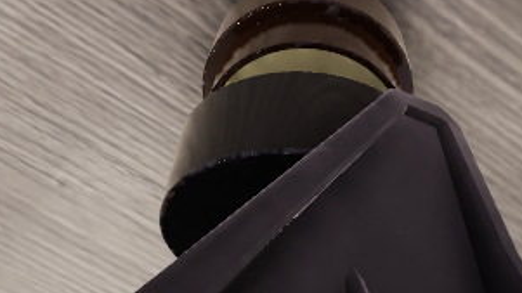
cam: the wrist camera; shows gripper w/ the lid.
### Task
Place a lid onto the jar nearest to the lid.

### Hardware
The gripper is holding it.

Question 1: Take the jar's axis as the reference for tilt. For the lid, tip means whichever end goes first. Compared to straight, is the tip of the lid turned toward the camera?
Yes
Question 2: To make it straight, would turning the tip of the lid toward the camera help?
No
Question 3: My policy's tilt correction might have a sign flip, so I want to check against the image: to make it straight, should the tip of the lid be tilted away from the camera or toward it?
The tip should be tilted away from the camera.
